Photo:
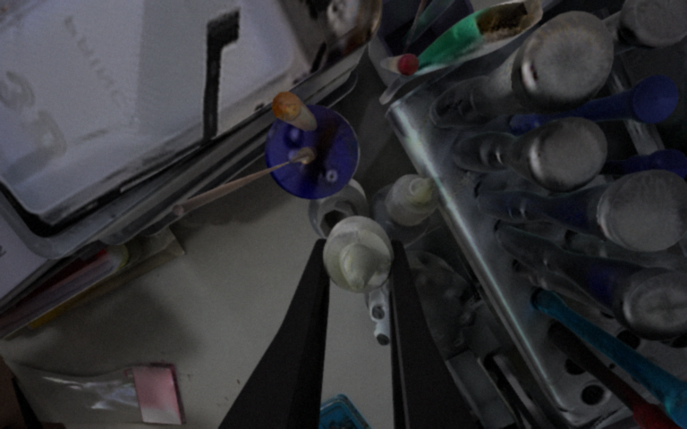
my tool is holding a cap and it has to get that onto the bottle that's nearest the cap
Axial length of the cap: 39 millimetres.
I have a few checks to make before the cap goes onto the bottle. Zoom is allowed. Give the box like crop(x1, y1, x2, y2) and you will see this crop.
crop(280, 170, 450, 340)
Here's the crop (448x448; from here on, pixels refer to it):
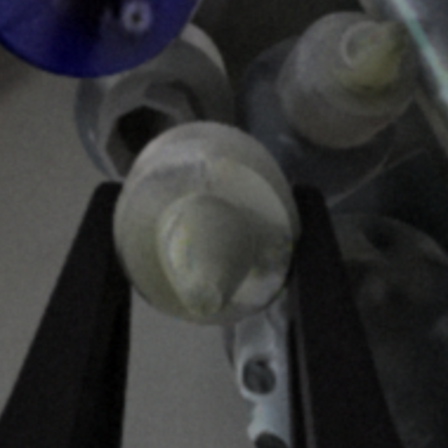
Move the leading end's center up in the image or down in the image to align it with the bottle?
Down
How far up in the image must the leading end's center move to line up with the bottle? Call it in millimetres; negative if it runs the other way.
-1.4
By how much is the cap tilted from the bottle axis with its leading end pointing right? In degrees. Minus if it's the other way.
1
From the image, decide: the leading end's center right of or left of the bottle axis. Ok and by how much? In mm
11.5 mm right
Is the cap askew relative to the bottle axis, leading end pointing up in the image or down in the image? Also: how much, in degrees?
4 degrees down
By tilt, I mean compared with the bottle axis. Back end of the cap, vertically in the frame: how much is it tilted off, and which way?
4°, up
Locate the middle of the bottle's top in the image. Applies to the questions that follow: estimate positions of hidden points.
(145, 146)
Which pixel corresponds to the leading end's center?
(206, 200)
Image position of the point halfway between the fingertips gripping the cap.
(209, 197)
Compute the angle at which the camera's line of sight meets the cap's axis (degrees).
13
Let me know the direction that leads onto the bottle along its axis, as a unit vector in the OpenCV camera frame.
[0.06, -0.20, 0.98]
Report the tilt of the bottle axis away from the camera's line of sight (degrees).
14
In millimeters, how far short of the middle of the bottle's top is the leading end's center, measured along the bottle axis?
Can't tell exactly when looking along the axis: roughly 27 to 44 mm. A look from the side would settle it.
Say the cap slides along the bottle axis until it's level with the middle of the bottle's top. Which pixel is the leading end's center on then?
(208, 139)
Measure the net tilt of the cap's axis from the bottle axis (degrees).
5
